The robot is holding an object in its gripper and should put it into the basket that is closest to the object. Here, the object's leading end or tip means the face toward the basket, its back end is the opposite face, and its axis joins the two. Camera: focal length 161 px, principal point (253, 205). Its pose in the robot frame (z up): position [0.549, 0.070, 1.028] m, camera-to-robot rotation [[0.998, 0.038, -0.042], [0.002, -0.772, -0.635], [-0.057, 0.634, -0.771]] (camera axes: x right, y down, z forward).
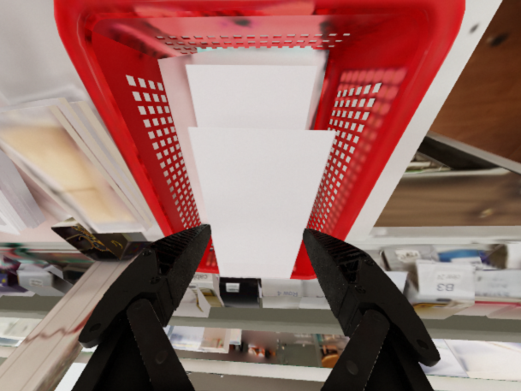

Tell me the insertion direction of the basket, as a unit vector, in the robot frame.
[0.00, 0.00, -1.00]
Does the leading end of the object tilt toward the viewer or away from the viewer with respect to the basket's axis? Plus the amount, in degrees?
Away, 1 degree
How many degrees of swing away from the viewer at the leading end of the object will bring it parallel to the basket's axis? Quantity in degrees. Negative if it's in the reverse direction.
-1
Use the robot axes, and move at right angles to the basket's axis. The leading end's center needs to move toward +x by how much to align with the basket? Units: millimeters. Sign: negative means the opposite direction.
-7.8
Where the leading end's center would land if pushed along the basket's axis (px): (257, 225)
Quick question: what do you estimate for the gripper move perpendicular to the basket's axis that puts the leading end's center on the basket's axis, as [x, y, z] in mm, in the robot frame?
[-7.8, 24.8, 0.0]
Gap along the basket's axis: 4.4 mm
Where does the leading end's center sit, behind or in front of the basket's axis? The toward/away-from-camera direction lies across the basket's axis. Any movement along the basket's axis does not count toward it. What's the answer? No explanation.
Behind
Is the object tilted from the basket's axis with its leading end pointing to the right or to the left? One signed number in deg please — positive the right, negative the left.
-1
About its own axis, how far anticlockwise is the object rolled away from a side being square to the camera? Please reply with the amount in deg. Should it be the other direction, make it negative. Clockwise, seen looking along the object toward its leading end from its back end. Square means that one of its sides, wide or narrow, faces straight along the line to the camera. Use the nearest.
-1
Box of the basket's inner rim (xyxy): [62, 4, 445, 274]
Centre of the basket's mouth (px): (248, 205)
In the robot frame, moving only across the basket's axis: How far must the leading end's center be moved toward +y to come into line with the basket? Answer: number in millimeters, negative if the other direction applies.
24.8
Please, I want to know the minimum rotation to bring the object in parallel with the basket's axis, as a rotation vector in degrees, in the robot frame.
[1, -1, 0]
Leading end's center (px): (257, 229)
